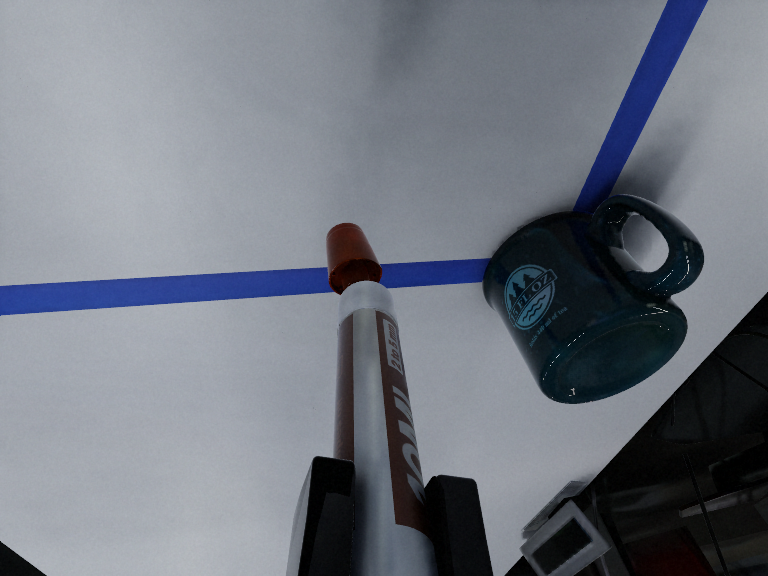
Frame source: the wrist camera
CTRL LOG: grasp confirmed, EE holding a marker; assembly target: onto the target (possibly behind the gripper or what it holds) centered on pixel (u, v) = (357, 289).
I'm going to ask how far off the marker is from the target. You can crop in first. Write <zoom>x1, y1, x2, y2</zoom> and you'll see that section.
<zoom>300, 260, 450, 410</zoom>
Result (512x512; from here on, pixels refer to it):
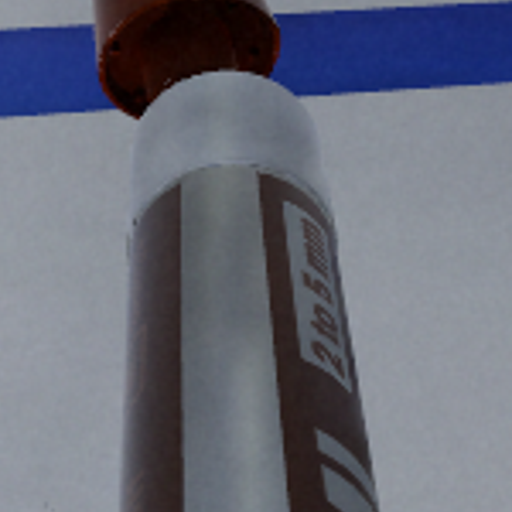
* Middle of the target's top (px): (197, 99)
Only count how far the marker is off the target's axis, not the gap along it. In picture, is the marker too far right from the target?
Yes
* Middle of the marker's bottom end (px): (226, 153)
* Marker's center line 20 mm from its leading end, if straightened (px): (269, 321)
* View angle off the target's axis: 44.8°
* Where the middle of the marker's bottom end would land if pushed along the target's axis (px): (208, 84)
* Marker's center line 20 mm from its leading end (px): (233, 276)
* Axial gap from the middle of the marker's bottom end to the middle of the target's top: 10 mm
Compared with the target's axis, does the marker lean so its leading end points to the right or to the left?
Right
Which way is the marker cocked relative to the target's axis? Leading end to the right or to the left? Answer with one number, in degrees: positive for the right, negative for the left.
5.6
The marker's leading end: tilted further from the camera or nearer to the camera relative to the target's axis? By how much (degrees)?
17.1° further
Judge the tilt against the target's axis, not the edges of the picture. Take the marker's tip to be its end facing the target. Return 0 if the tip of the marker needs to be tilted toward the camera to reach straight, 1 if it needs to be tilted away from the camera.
0
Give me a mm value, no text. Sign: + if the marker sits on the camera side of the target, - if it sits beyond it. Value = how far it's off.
2
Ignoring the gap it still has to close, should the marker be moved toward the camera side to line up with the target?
No
